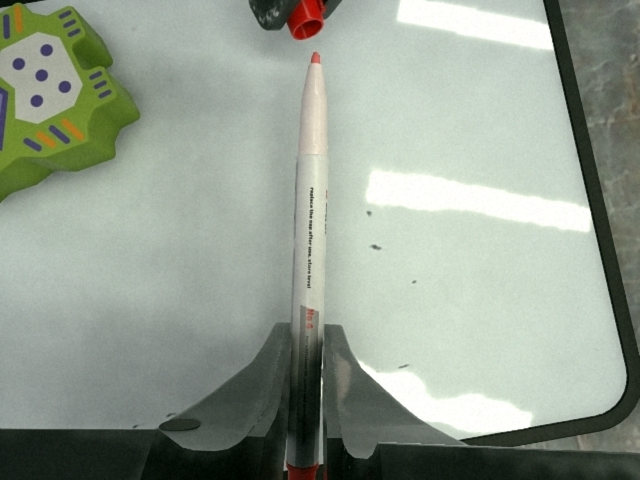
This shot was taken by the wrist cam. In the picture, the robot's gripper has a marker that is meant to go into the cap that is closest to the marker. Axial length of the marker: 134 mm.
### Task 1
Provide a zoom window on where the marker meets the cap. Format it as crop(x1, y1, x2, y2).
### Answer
crop(260, 0, 430, 170)
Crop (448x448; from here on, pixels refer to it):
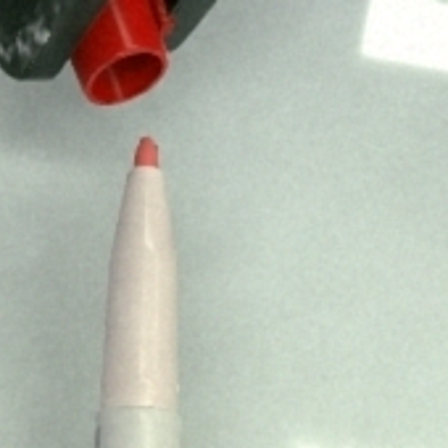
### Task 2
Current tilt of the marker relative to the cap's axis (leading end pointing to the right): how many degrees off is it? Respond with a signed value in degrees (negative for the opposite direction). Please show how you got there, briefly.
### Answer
Leading end at (147,137)
30 mm back along its center line: (139,391)
If it were straight, that would be at (237,372)
The difference has a component of 98.8 px to the left
At about 8.61 px/mm, that's 98.8 / 8.61 = 11.5 mm
Its tail end leans asin(11.5 / 30) = 23° that way, so its leading end points to the right
Answer: 23
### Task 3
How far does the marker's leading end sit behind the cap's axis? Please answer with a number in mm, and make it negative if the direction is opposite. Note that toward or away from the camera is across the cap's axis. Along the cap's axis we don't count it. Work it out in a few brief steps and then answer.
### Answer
Leading end at (147,137), cap at (126,77)
Gap along the axis ≈ 5.6 mm
Pushed straight in, it lands at (130,94)
Its miss has a component of 16.8 px away from the viewer
Scale that way ≈ 4.36 px/mm
Offset = 16.8 / 4.36 = 3.9 mm
Answer: 3.9
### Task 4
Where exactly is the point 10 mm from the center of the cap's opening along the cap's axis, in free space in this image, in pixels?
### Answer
(157,157)
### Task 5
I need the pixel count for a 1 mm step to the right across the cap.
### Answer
8.8
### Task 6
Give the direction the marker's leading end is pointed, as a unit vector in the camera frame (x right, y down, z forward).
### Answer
[0.03, -1.00, 0.01]
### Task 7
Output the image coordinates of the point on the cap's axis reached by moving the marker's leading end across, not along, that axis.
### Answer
(143,122)
